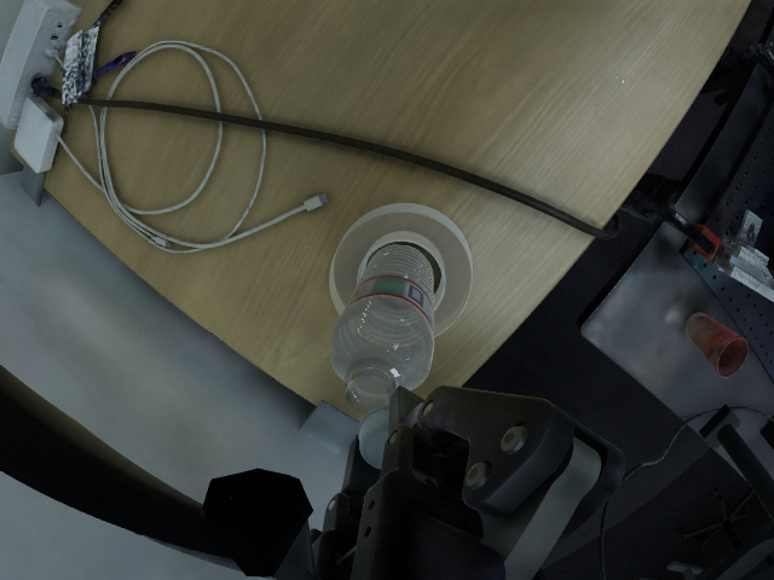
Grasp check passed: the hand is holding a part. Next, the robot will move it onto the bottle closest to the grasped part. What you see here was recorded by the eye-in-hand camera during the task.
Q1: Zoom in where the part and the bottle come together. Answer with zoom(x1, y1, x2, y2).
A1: zoom(300, 320, 480, 500)
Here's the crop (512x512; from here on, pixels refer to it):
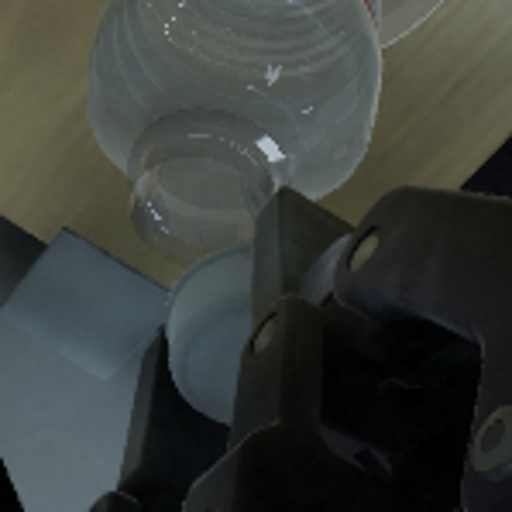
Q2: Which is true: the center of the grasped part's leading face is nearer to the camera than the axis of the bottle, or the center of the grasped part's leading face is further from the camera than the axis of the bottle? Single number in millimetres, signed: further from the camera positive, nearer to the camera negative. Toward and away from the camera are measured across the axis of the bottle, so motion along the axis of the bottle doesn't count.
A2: -3
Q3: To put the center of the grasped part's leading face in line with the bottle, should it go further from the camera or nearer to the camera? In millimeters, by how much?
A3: Further, 3 mm
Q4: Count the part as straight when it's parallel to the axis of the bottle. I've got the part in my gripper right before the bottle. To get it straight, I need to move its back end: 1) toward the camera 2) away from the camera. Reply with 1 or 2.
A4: 2
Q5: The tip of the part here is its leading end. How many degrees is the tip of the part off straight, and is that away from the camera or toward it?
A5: 8°, away from the camera
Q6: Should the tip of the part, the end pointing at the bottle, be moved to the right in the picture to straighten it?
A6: Yes
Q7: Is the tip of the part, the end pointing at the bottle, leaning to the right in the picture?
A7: No
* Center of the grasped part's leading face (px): (258, 318)
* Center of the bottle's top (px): (199, 217)
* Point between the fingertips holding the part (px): (267, 301)
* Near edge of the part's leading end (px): (274, 241)
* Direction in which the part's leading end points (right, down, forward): [-0.03, -0.25, 0.97]
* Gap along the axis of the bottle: 27 mm
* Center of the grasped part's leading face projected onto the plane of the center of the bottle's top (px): (274, 216)
